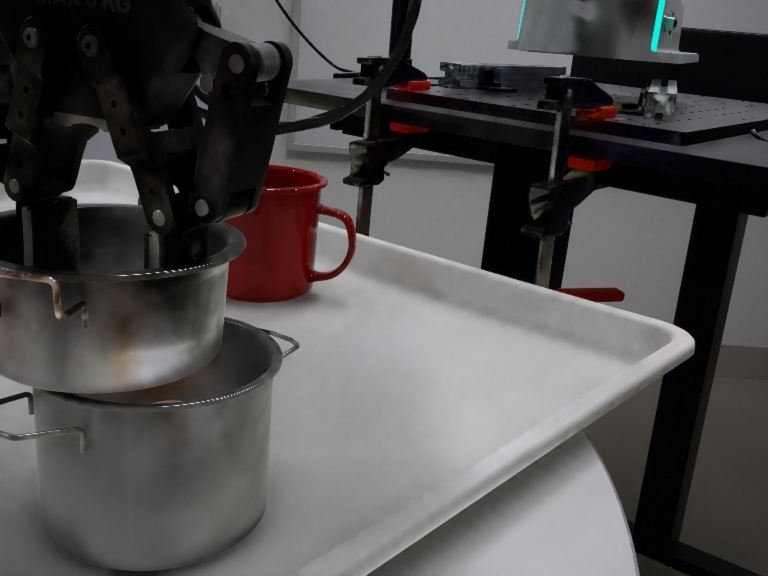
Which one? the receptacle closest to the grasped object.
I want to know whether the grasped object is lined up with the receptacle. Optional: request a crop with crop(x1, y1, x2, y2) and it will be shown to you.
crop(0, 100, 410, 510)
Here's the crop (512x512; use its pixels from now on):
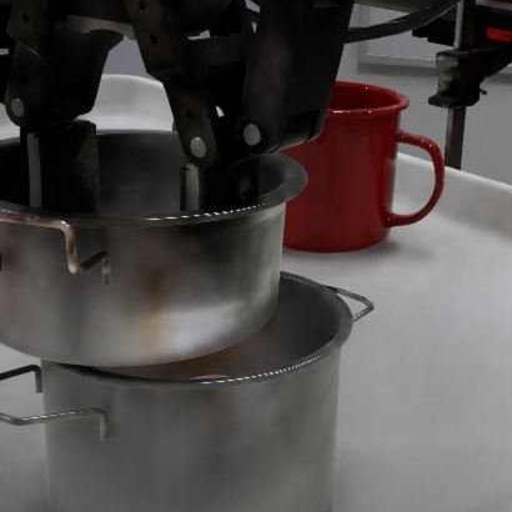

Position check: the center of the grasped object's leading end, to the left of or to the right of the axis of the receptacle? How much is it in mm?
left, 19 mm
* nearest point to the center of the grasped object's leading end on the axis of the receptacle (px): [196, 309]
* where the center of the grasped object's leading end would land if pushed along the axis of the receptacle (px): [132, 316]
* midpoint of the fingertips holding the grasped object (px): [136, 276]
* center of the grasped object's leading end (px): [132, 311]
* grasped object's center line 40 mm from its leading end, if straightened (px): [129, 184]
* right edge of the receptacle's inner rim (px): [340, 309]
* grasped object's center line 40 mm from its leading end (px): [130, 184]
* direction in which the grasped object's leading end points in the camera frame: [-0.08, 0.95, 0.30]
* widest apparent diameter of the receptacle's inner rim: 302 px
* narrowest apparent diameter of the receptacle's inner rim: 113 px
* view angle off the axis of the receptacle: 67 degrees
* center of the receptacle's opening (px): [196, 314]
